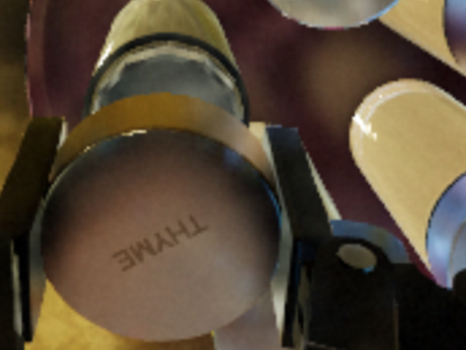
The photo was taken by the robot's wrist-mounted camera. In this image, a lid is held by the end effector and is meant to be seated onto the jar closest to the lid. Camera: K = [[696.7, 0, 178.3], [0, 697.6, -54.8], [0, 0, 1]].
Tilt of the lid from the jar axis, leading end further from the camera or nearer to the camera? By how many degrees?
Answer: Nearer, 9°
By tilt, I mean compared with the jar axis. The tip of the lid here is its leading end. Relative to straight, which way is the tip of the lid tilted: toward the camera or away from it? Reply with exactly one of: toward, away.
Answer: toward
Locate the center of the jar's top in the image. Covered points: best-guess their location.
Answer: [166, 130]
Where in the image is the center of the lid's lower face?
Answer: [161, 196]
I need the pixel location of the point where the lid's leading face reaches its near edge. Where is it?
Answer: [161, 91]
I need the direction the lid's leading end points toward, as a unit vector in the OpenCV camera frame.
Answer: [0.01, -0.24, 0.97]
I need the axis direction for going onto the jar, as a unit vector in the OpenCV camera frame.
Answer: [-0.02, -0.08, 1.00]
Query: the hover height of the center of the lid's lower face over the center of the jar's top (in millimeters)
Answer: 35.8 mm
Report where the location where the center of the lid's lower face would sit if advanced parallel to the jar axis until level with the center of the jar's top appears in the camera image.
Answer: [162, 130]
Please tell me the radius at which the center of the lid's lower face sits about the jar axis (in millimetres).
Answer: 1.0 mm
